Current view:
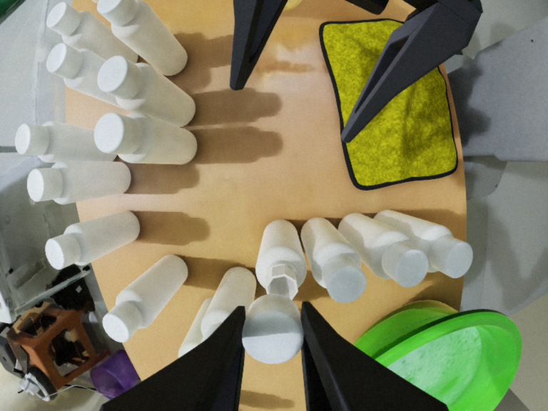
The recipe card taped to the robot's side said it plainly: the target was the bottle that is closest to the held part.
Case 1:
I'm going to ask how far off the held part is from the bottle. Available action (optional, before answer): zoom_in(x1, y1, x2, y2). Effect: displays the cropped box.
zoom_in(200, 230, 360, 390)
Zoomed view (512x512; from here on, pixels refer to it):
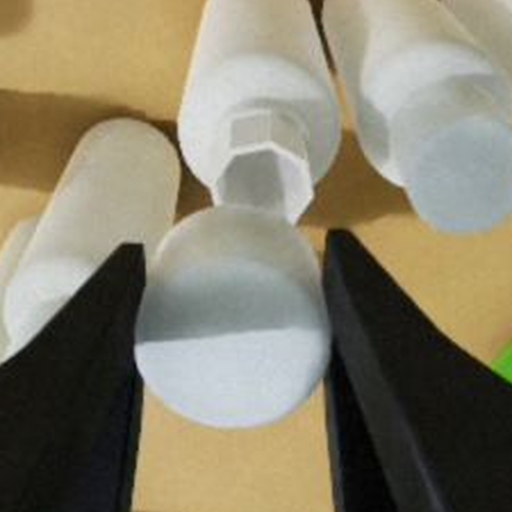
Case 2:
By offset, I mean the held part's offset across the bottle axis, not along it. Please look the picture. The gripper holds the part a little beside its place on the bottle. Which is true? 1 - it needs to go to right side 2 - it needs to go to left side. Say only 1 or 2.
1
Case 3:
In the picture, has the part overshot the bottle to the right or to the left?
It has overshot to the left.
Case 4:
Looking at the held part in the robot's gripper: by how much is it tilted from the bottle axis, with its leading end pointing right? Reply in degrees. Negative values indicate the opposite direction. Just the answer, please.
0
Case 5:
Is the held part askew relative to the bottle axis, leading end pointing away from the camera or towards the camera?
Away
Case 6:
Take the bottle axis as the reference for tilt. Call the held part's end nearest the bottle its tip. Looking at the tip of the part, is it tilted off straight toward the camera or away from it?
Away
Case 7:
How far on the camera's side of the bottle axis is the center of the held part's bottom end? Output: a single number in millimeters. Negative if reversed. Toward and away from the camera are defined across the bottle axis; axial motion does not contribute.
1.7
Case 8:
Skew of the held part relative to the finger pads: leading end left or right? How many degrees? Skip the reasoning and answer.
0°
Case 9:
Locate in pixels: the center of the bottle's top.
(261, 189)
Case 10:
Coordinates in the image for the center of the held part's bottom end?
(235, 282)
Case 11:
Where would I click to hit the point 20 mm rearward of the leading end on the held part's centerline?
(232, 340)
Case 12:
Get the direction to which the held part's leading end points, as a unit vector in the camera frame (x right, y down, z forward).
[0.01, 0.04, 1.00]
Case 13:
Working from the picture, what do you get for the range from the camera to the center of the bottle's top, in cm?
15.9 cm
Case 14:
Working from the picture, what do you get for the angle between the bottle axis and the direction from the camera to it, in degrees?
26°
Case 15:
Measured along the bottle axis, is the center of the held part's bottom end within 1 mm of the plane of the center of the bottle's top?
No
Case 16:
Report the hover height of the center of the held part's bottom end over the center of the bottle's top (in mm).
35.6 mm
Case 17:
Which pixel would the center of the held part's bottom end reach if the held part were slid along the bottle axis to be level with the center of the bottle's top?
(238, 180)
